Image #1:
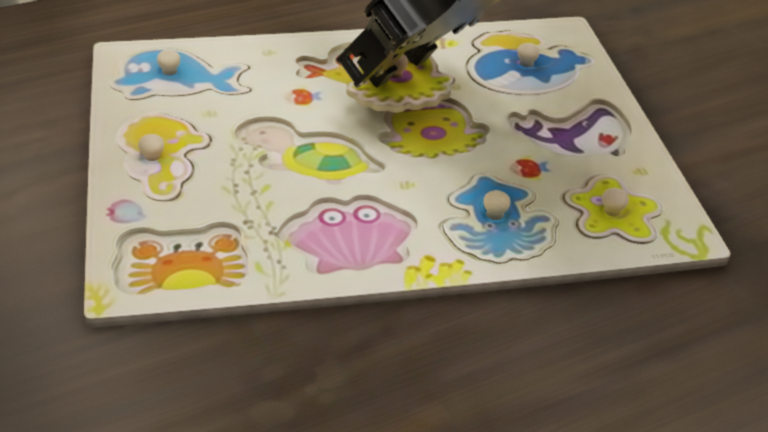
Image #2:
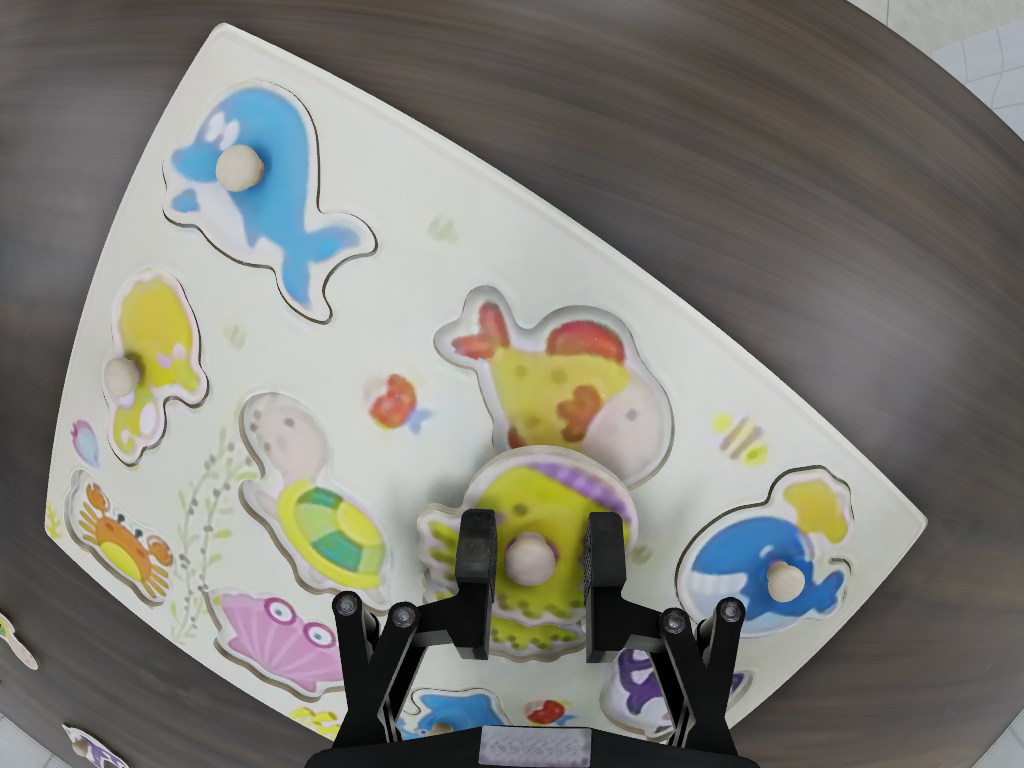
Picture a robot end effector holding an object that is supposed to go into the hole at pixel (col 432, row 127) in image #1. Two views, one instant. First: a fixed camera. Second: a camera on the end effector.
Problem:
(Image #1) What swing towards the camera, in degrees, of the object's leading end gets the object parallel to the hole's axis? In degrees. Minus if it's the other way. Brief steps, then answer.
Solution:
If it were straight, the object would be seen about 57° from end-on
It's seen about 53° from end-on
Its rear end leans 57 - 53 = 4° nearer to the camera, so its leading end points further from the camera
Answer: 4
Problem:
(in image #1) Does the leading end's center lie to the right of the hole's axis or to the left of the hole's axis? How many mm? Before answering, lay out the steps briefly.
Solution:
Leading end at (398, 81), hole at (432, 127)
Gap along the axis ≈ 12.6 mm
Pushed straight in, it lands at (396, 100)
Its miss has a component of 37.6 px to the left
Scale that way ≈ 1.84 px/mm
Offset = 37.6 / 1.84 = 20.4 mm
Answer: Left, 20.4 mm
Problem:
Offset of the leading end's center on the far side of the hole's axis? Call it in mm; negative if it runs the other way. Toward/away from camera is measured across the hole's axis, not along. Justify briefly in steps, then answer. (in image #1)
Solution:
Image #1: leading end at (398, 81), hole at (432, 127)
Image #2: leading end at (529, 546), hole at (518, 602)
Let g be the gap along the axis, d the offset away from image #1's camera, and s the offset to the right in image #1
s ≈ -20.4 mm
In image #1 it looks 22.7 mm out along the axis: 0.81 g + 0.58 d + 0.01 s = 22.7
In image #2 it looks -15.3 mm out along the axis: 0.63 g - 0.52 d + 0.58 s = -15.3
Solving: g = 12.6 mm, d = 21.9 mm
Answer: 21.9
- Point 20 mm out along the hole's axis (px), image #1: (435, 96)
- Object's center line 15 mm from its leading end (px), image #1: (400, 59)
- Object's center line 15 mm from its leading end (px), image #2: (528, 581)
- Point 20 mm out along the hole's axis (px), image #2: (517, 643)
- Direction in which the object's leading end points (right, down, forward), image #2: [0.05, -0.30, 0.95]
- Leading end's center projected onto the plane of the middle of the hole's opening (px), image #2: (528, 523)
